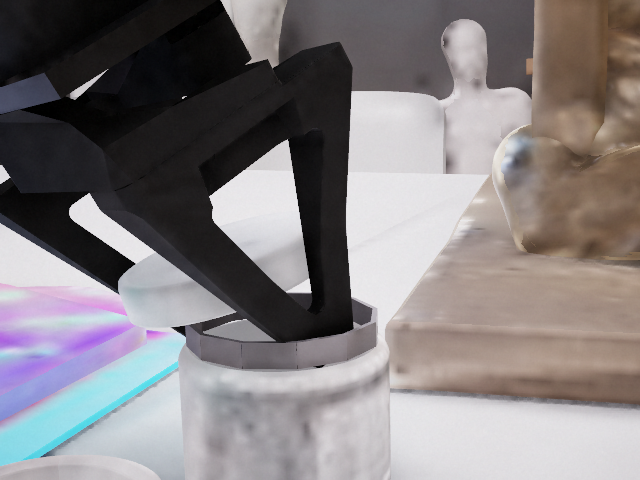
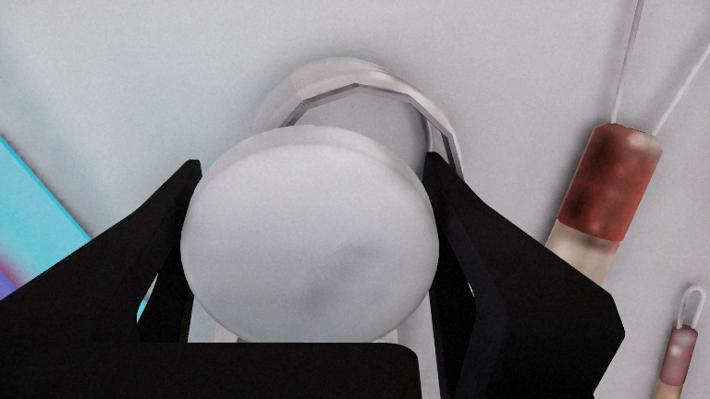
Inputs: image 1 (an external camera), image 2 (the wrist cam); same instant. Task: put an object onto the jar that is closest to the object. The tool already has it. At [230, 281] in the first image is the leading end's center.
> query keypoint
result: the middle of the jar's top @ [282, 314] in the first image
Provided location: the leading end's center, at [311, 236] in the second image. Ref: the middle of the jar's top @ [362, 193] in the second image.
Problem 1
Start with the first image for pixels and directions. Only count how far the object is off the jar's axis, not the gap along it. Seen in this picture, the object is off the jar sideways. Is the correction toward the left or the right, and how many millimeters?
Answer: Toward the right, 14.3 mm

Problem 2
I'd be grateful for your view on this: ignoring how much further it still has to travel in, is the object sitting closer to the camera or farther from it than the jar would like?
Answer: farther

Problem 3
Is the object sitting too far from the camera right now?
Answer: Yes

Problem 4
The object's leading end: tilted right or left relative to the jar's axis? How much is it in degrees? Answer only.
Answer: Right, 15 degrees

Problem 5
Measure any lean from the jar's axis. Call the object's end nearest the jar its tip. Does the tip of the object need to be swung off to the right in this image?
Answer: No.

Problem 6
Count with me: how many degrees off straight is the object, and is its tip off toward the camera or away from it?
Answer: 3 degrees, away from the camera.

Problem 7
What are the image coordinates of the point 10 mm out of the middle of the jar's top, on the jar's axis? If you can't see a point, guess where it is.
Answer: [281, 280]

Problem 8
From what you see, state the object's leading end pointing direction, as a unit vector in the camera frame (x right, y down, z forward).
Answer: [0.29, 0.93, 0.24]

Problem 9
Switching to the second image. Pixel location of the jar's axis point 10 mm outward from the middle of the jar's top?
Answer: [369, 204]

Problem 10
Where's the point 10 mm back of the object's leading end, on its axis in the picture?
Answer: [310, 260]

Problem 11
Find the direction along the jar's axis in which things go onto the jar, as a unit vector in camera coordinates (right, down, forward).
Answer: [-0.14, -0.30, 0.94]

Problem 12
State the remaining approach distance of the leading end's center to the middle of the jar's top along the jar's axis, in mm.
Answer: 8.5 mm

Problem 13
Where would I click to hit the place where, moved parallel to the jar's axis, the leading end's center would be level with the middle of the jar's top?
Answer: [308, 224]

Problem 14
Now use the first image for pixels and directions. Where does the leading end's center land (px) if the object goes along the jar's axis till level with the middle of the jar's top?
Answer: [232, 310]
